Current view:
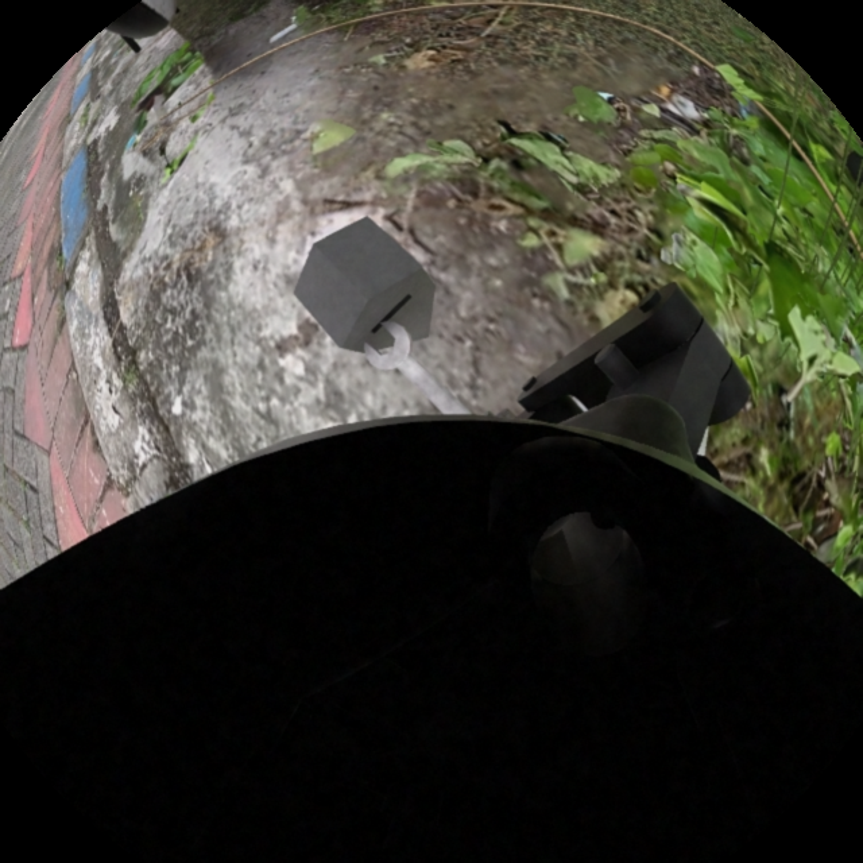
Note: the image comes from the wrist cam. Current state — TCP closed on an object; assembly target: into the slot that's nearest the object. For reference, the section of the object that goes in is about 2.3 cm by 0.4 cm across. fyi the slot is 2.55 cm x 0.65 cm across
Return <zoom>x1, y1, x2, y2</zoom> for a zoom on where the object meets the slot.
<zoom>260, 270, 450, 460</zoom>
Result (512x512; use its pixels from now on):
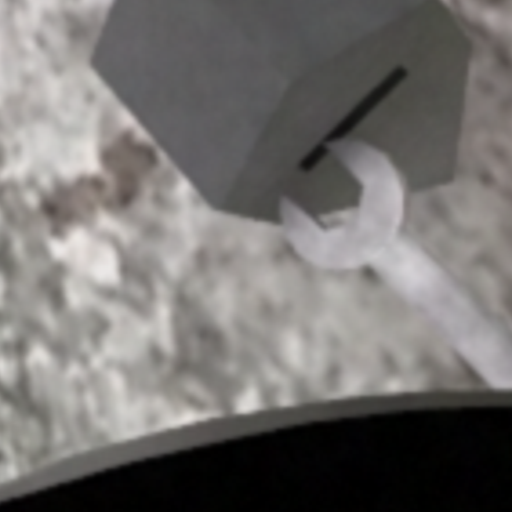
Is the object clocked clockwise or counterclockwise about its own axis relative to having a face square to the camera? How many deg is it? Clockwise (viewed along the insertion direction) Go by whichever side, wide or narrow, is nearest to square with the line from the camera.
11.7 degrees counterclockwise
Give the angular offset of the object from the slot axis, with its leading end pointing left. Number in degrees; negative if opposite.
+4.0
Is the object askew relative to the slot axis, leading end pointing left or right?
left
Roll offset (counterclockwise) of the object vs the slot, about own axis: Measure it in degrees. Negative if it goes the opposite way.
+3.4
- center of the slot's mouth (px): [352, 119]
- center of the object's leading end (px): [305, 168]
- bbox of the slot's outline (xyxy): [294, 64, 409, 173]
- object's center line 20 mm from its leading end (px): [383, 243]
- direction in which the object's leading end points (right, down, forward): [-0.70, -0.70, 0.12]
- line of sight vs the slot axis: 68.8 degrees
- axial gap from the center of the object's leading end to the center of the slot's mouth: 1.1 mm
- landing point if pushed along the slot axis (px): [301, 164]
